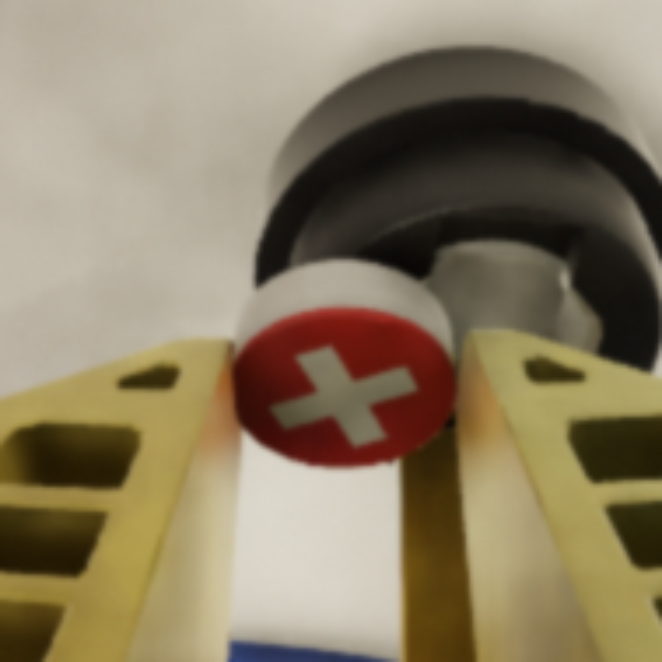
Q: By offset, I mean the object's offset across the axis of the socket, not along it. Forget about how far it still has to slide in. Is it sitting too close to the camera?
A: Yes

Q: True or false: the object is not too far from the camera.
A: True

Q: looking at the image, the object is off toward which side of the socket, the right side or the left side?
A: the left side
